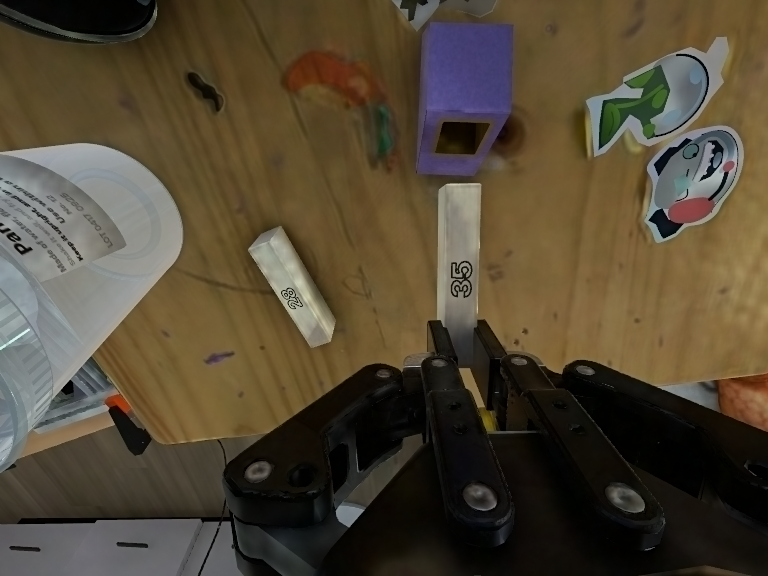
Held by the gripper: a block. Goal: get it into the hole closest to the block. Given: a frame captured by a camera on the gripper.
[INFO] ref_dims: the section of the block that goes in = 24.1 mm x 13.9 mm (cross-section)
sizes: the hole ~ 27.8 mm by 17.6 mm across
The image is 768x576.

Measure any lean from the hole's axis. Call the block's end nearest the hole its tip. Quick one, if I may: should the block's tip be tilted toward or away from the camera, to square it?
Away
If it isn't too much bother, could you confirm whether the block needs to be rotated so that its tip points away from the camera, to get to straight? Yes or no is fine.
Yes
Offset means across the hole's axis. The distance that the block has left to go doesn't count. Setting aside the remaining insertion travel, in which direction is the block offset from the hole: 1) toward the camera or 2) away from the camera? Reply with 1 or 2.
2
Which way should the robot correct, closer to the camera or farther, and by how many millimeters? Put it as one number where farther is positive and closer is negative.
-4 mm
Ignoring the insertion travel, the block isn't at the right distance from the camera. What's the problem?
It's too far from the camera.
